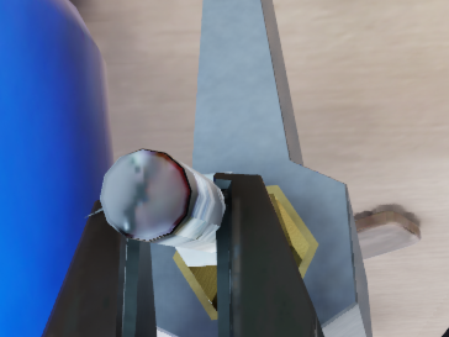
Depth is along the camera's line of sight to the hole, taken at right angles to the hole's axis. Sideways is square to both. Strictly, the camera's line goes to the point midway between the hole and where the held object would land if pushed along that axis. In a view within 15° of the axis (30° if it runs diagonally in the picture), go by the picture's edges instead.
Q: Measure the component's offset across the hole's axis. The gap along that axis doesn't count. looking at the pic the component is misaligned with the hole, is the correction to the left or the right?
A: to the right
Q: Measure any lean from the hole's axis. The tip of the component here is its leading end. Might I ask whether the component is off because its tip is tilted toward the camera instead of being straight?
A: No
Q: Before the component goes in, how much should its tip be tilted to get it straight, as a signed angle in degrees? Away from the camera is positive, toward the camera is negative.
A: -15°
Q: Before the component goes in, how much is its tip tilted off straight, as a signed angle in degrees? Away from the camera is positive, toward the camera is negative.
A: +15°
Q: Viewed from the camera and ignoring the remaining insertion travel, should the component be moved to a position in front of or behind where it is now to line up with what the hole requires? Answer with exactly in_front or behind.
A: in_front
